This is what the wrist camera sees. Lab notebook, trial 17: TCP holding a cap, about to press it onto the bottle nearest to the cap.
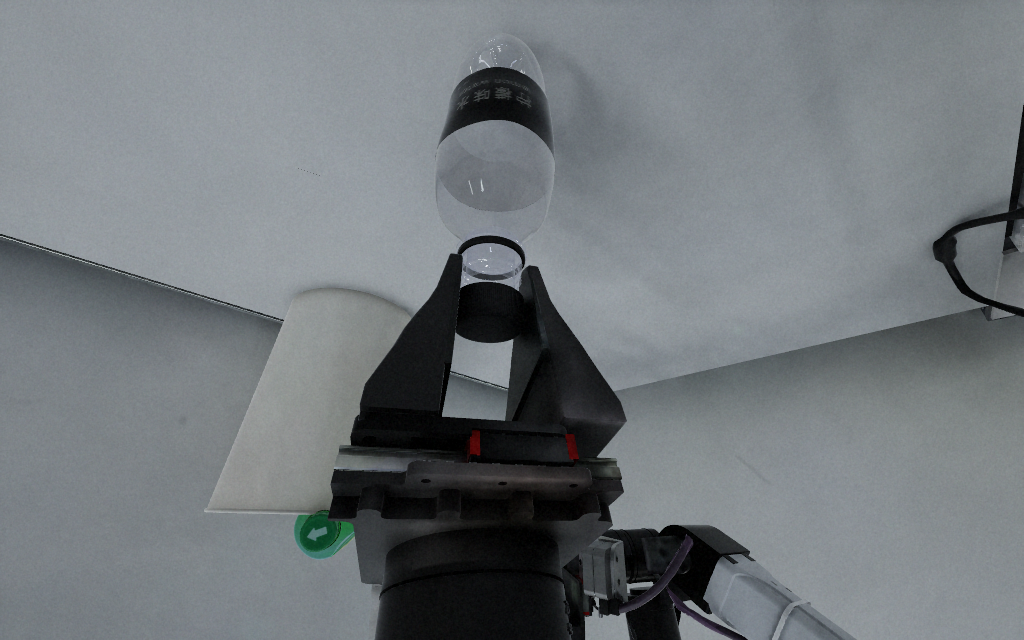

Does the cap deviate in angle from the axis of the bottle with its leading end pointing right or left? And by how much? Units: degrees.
0°
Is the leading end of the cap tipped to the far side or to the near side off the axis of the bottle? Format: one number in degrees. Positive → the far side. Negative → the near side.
0
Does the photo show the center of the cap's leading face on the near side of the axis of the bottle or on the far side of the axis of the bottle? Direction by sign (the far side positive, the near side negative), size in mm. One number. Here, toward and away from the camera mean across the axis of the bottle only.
2
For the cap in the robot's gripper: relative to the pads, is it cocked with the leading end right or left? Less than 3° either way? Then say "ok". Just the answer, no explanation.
ok
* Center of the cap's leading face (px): (489, 300)
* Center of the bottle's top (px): (489, 287)
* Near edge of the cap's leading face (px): (490, 281)
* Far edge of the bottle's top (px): (488, 301)
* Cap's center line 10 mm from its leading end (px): (488, 321)
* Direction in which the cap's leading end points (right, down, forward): [0.02, -0.89, 0.46]
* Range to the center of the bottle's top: 16.7 cm
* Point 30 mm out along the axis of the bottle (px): (486, 351)
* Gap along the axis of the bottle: 5 mm
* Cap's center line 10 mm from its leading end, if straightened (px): (488, 321)
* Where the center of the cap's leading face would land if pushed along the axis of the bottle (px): (489, 289)
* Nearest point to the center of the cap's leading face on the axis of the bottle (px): (489, 298)
